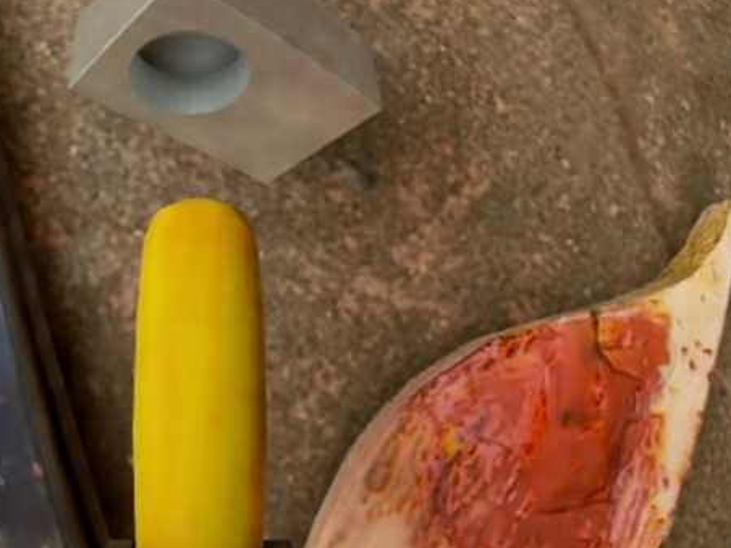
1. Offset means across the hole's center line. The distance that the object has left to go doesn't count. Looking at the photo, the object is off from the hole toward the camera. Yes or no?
No
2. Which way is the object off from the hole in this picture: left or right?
right
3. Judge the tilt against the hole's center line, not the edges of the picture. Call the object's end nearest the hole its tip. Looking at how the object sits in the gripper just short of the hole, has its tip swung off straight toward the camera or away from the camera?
Its tip has swung 10° toward the camera.
